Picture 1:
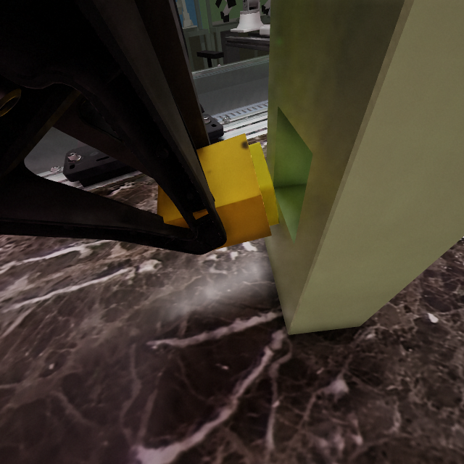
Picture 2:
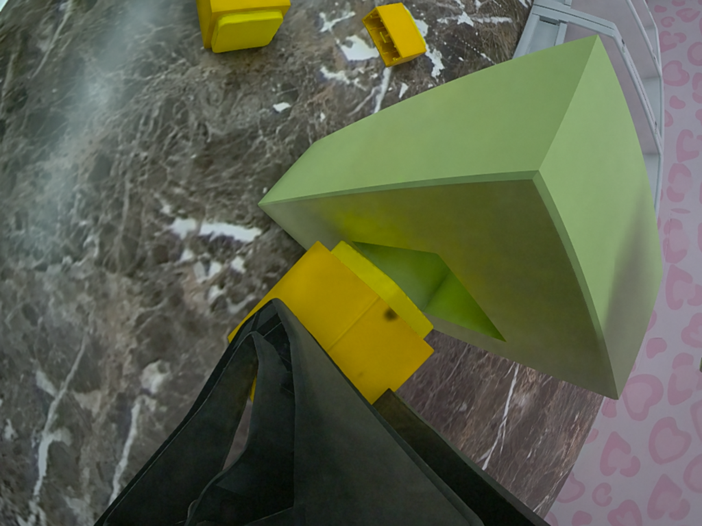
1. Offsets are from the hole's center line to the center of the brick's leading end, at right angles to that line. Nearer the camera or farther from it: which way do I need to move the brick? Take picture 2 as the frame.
Nearer the camera.

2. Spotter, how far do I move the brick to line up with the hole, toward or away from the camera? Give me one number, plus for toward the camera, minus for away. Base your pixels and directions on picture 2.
+2.1 mm

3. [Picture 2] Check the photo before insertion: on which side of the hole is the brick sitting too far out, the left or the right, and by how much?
The left, 9.7 mm

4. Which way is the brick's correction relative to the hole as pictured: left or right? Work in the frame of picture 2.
Right

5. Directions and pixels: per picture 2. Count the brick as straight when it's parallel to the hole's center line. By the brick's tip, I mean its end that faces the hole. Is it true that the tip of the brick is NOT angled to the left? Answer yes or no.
yes

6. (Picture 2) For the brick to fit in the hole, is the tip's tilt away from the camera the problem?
No

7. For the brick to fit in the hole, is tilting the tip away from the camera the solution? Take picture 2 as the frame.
Yes
